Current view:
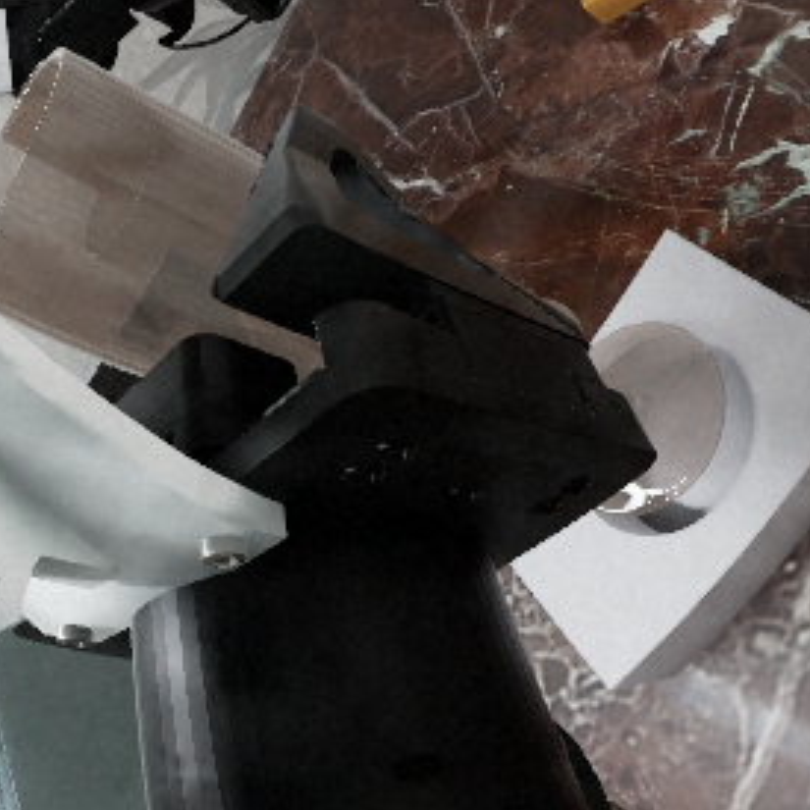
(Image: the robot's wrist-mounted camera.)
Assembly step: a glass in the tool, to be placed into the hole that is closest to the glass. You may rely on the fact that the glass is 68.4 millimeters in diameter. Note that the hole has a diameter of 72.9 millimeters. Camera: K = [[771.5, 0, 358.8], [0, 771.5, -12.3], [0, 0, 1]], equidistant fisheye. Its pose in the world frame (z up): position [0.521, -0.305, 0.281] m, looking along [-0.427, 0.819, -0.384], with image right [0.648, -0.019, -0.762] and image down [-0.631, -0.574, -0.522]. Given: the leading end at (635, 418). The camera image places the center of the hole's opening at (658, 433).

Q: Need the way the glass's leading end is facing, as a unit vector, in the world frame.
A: [-0.01, 0.02, -1.00]
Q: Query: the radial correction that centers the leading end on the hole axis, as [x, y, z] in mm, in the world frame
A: [2.1, -5.4, 0.0]
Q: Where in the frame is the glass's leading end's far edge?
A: (561, 397)
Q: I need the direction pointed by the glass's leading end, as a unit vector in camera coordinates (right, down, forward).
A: [0.76, 0.52, 0.40]
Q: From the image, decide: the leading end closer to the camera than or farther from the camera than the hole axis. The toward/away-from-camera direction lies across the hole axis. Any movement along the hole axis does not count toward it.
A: farther
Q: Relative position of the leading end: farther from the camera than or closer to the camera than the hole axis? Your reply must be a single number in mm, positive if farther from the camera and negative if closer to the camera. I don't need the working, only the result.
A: 4.9
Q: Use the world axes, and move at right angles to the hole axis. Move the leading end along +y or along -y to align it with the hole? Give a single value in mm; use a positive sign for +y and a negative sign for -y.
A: -5.4
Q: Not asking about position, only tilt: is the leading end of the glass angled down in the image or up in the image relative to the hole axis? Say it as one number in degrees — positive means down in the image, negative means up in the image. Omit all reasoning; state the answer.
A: -1
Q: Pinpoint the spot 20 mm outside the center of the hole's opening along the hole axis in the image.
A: (627, 425)
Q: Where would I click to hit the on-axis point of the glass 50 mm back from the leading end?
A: (545, 393)
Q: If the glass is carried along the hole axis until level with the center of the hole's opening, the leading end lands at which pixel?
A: (650, 422)
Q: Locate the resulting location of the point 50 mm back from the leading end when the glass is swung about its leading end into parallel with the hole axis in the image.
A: (544, 391)
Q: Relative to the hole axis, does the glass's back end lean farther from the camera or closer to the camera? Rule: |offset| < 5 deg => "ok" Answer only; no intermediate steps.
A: ok
